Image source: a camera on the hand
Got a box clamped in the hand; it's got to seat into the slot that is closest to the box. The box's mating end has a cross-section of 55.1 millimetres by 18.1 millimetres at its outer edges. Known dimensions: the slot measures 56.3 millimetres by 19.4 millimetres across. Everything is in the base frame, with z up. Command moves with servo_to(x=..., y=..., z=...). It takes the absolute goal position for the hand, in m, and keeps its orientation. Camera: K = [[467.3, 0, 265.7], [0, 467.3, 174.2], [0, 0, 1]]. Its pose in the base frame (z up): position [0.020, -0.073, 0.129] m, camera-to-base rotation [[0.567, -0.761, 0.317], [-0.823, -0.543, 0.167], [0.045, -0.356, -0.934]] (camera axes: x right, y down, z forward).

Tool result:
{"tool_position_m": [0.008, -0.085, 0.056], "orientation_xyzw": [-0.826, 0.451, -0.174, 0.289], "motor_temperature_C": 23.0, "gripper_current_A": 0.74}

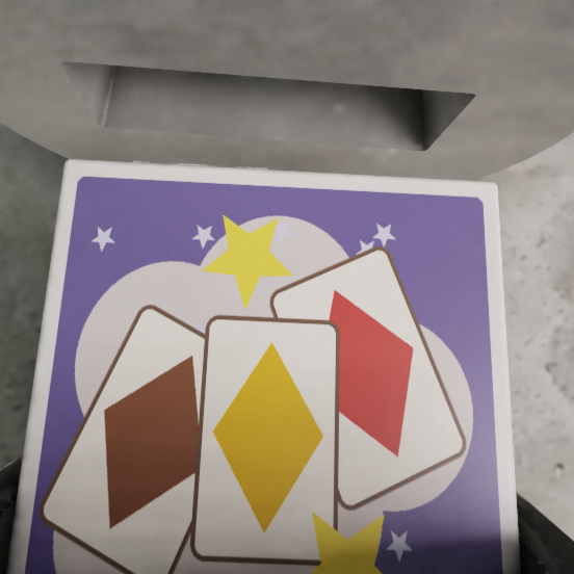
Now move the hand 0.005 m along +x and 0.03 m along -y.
servo_to(x=0.013, y=-0.115, z=0.056)
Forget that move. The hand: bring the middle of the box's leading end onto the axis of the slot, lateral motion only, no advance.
servo_to(x=0.007, y=-0.083, z=0.056)
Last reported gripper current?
0.74 A
